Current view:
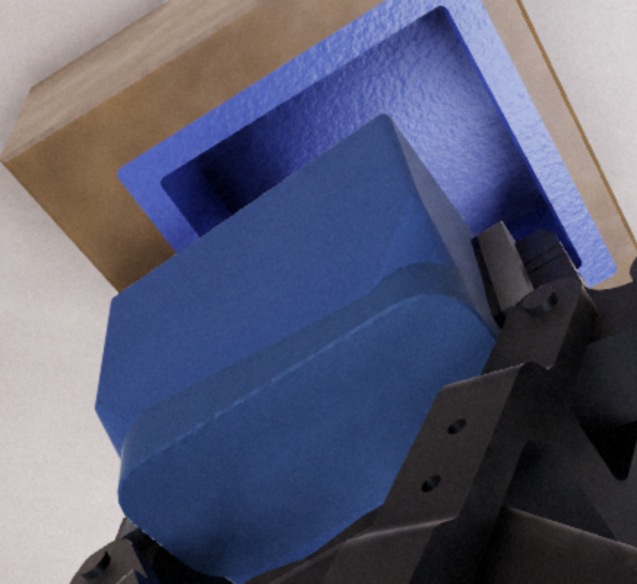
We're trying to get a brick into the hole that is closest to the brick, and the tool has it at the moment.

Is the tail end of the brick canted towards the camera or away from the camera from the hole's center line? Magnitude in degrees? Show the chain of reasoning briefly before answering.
If it were straight, the brick would be seen about 35° from end-on
It's seen about 36° from end-on
Its tail end leans 36 - 35 = 1° away from the camera, so its leading end points towards the camera
=> away, 1°
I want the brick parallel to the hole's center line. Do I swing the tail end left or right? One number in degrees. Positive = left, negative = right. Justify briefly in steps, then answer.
Leading end at [338, 324]
30 mm back along its center line: [357, 425]
If it were straight, that would be at [356, 422]
The difference has a component of 0.2 px right
At about 5.79 px/mm, that's 0.2 / 5.79 = 0.0 mm
Its tail end leans asin(0.0 / 30) = 0° that way
=> 0
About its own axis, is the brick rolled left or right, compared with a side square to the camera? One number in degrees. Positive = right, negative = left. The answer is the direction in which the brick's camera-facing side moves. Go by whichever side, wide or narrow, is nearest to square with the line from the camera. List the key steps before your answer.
Across its leading end, its midline runs from [208, 405] to [477, 238]
Square to the camera, that would run from [176, 354] to [498, 295]
So it's rolled about 26° left
=> -26
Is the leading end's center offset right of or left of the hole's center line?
left
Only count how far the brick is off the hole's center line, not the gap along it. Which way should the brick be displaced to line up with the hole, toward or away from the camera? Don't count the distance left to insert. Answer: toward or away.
toward
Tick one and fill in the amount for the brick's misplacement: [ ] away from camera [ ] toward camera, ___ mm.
Away from camera, 10.7 mm
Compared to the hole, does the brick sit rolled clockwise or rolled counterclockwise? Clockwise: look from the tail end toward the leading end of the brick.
counterclockwise
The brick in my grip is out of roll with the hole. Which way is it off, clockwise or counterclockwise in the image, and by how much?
Counterclockwise, by 4°.
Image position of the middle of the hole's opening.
[378, 226]
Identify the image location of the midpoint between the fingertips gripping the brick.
[355, 369]
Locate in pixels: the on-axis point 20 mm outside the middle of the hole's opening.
[393, 276]
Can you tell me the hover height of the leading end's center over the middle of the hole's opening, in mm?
16.2 mm
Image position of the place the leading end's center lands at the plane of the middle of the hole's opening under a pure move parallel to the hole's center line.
[331, 281]
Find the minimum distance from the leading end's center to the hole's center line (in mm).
16.3 mm
